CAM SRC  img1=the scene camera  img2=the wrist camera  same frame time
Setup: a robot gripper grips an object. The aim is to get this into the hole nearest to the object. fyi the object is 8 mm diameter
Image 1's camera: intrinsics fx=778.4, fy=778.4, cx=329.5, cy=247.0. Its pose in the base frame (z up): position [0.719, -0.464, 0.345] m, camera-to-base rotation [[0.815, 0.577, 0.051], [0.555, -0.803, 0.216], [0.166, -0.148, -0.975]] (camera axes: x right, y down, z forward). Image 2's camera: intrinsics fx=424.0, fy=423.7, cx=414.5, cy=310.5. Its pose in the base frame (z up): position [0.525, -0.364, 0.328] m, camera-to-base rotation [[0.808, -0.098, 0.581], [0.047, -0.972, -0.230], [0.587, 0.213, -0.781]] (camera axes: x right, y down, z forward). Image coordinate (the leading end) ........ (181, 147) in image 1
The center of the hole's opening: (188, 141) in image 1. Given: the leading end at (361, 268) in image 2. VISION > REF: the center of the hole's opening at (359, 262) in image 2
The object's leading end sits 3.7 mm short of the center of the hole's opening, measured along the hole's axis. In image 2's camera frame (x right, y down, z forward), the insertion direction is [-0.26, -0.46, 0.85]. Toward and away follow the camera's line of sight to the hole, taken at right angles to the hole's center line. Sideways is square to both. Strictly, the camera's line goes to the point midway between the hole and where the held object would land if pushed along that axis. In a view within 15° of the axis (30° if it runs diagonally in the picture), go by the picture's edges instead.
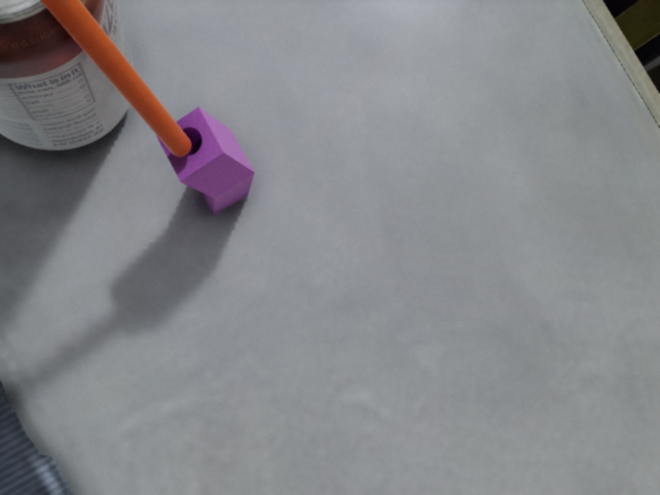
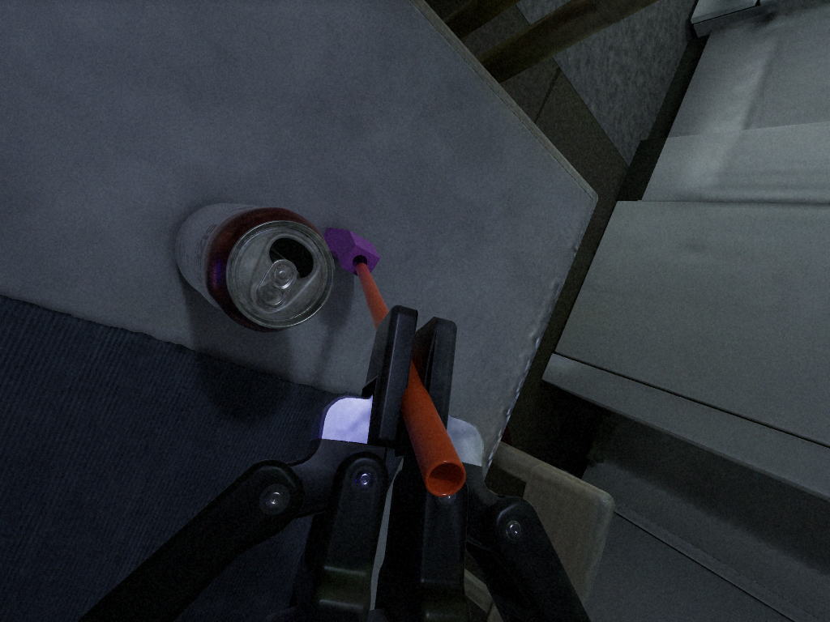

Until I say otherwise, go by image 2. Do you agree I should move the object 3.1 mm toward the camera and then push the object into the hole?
Not yet. Tilt the object's rear end 13° away from the camera, pivoting on its leading end. Then make that move, and guide it straight in.
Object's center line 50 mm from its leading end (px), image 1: (116, 68)
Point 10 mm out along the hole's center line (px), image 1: (176, 134)
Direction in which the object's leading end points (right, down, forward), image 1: [0.21, 0.35, 0.91]
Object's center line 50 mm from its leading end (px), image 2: (367, 282)
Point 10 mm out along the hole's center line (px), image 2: (362, 267)
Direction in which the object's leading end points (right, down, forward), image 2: [-0.19, -0.27, 0.95]
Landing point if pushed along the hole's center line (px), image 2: (360, 266)
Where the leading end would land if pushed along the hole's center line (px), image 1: (185, 149)
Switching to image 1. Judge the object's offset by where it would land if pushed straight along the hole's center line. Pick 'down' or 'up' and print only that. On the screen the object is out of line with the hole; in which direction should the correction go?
up
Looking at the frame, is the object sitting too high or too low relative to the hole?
Too low
